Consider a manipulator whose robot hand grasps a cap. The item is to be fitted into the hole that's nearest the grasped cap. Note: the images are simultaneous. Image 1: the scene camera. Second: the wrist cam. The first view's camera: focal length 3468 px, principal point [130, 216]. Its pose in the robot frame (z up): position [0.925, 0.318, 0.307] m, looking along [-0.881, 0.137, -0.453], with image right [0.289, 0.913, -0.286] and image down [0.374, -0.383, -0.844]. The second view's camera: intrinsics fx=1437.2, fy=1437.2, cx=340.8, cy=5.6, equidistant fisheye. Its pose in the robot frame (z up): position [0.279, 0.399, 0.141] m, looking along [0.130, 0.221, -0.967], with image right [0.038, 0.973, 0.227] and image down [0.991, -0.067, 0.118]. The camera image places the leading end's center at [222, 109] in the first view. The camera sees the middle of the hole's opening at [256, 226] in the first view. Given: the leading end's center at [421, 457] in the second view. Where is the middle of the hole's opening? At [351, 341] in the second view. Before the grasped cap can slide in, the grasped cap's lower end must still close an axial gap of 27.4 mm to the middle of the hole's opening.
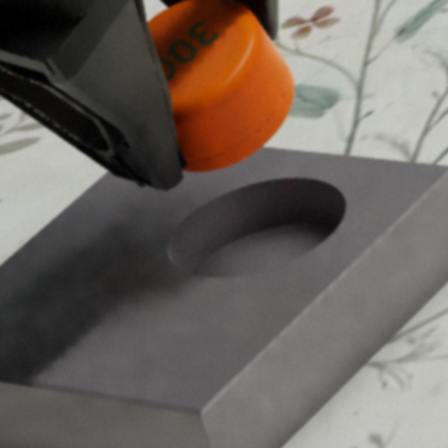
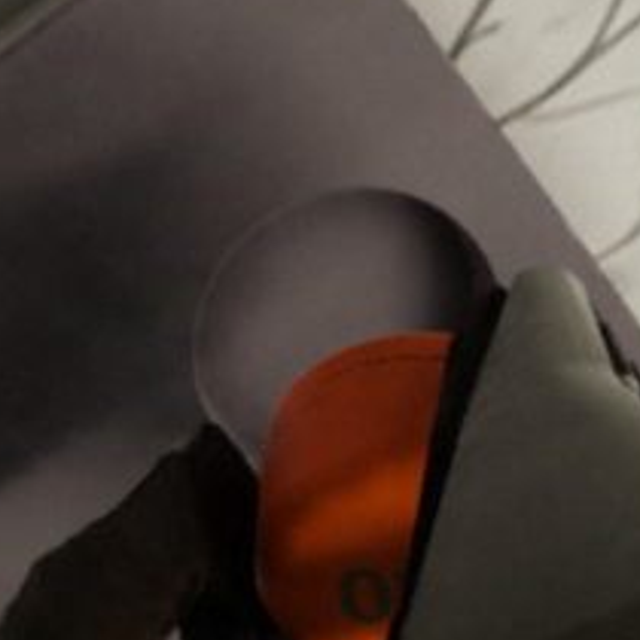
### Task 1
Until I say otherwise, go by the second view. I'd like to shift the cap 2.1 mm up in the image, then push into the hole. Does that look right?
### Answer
No. Tilt the cap's tail end 14° right and 16° up in the image, pivoting on its leading end. Then make that move, and slide it straight in.

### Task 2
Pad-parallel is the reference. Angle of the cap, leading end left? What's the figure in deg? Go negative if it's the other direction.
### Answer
0
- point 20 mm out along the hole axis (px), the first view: [228, 139]
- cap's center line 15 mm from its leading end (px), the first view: [189, 61]
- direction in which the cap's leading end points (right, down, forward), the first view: [0.43, 0.59, 0.69]
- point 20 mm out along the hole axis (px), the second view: [398, 408]
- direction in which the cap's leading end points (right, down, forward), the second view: [0.03, -0.39, 0.92]
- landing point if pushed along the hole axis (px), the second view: [353, 359]
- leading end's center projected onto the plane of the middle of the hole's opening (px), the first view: [261, 230]
